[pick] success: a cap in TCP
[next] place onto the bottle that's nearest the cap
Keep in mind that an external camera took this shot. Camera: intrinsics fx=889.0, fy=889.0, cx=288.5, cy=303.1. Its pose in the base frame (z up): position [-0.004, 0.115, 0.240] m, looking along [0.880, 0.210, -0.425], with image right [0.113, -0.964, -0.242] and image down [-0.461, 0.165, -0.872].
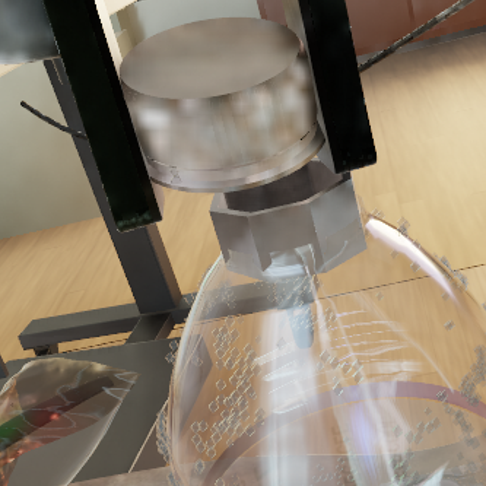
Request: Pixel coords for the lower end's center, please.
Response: (230, 139)

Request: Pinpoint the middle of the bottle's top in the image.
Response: (280, 184)

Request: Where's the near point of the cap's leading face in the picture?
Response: (240, 192)

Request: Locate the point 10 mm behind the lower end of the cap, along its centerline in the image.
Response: (219, 81)

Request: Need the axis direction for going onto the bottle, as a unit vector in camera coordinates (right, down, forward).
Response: [0.24, 0.87, 0.43]

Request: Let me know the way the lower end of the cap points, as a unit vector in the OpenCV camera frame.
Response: [0.11, 0.75, 0.65]

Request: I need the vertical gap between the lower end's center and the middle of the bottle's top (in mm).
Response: 9.9 mm

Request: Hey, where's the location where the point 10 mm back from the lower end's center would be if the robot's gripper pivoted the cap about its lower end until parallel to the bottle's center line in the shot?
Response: (212, 76)

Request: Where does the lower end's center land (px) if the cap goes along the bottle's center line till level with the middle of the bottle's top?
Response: (247, 198)

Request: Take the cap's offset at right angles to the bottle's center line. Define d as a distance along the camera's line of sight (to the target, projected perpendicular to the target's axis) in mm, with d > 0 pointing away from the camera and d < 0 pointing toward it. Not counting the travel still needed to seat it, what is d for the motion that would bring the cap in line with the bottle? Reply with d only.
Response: 2.3

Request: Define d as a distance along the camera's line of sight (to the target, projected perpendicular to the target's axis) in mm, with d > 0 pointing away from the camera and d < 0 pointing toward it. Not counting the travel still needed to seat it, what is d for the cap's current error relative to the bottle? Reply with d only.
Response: -2.3

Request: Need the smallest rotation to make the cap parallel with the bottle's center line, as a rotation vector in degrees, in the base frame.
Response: [-9, 14, 0]

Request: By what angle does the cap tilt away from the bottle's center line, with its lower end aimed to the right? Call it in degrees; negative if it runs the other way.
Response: -5

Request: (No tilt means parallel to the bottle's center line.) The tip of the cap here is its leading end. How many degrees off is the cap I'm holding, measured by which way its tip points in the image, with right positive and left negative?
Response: -5°

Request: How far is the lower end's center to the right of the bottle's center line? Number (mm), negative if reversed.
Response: -5.7

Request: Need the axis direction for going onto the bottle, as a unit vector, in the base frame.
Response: [0.00, 0.00, -1.00]

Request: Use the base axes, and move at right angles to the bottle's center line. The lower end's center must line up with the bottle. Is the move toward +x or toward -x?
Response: +x

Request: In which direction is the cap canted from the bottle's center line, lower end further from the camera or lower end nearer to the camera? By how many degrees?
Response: Further, 15°
